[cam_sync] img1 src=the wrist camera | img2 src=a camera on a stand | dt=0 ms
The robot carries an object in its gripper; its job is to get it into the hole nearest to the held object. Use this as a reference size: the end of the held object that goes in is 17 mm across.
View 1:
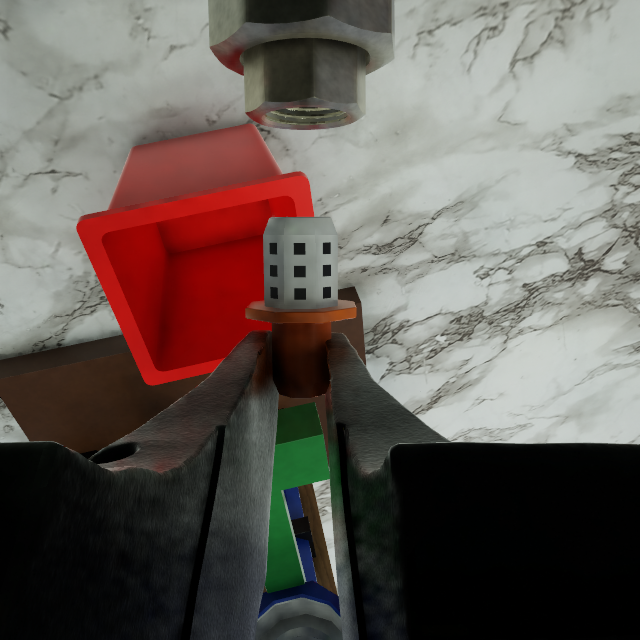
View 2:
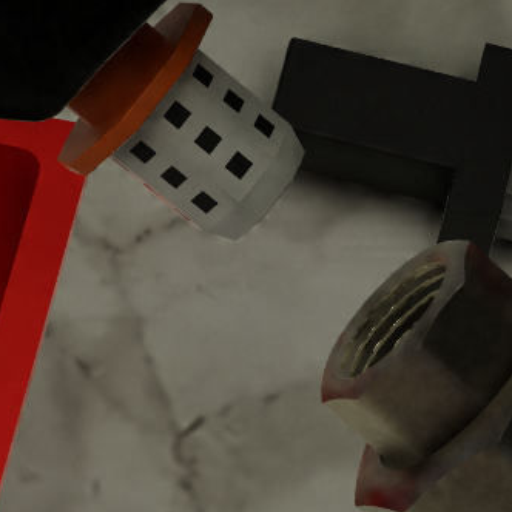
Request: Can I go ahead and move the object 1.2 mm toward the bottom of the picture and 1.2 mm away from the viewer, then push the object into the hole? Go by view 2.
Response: Not yet. That move goes the wrong way. Swing the object's tail end 2° toward the viewer, pivoting on its leading end. Shift the object 1.2 mm toward the bottom of the picture and 1.2 mm toward the viewer. Then push it straight in.
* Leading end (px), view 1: [300, 217]
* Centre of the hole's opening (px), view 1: [306, 118]
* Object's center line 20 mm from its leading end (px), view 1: [301, 302]
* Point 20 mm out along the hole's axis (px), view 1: [307, 207]
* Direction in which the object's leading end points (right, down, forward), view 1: [-0.01, -0.99, -0.15]
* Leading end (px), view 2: [266, 195]
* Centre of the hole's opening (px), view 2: [389, 316]
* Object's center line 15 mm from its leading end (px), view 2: [175, 121]
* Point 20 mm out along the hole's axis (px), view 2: [275, 216]
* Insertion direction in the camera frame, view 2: [0.74, 0.63, 0.25]
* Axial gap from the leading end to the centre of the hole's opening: 22.3 mm
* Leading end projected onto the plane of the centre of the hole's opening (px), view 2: [393, 307]
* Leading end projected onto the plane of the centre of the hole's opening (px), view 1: [298, 118]
